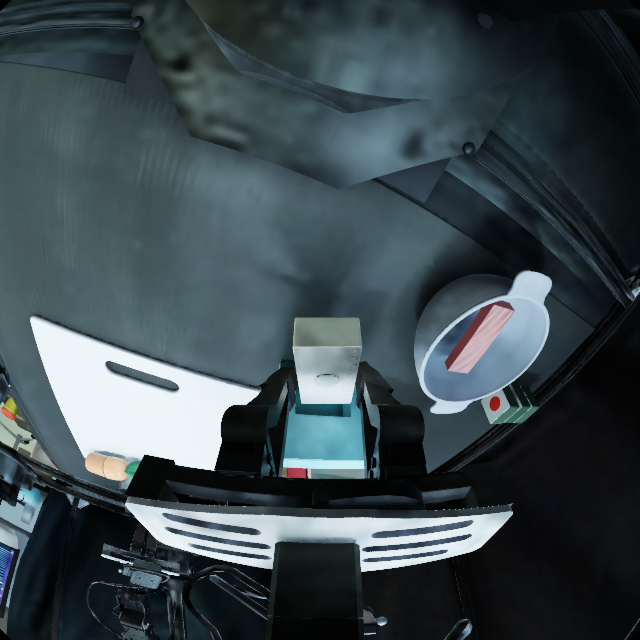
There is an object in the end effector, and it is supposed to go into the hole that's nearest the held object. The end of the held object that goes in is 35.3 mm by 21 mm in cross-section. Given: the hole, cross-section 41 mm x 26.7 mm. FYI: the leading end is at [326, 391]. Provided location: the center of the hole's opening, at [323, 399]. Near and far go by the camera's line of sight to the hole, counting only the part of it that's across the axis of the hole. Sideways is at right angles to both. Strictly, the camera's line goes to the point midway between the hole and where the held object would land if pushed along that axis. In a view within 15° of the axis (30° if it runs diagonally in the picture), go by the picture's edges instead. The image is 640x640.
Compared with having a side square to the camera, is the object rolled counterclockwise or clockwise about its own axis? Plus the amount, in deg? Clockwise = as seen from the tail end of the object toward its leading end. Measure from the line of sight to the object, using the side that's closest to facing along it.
Counterclockwise, 2°

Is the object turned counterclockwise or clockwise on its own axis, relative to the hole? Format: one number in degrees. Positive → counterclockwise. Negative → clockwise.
-1

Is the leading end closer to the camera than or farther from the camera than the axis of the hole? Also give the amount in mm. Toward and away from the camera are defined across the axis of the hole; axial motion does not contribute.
Farther, 3 mm

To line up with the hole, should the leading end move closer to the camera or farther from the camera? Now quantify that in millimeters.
Closer, 3 mm

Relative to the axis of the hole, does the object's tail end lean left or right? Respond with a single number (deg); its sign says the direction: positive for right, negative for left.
-11

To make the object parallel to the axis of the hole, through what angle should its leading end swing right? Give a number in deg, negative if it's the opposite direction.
-11
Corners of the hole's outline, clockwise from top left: [296, 380], [349, 385], [351, 417], [295, 413]
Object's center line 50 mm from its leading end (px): [327, 351]
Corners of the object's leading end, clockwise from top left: [302, 378], [349, 378], [350, 403], [301, 404]
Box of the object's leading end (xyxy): [301, 378, 350, 404]
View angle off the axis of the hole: 28°
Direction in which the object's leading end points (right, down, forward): [0.00, 0.65, 0.76]
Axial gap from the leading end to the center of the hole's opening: 7 mm
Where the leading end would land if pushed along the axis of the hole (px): [324, 395]
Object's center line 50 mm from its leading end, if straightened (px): [345, 354]
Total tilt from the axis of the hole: 12°
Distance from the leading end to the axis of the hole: 3 mm
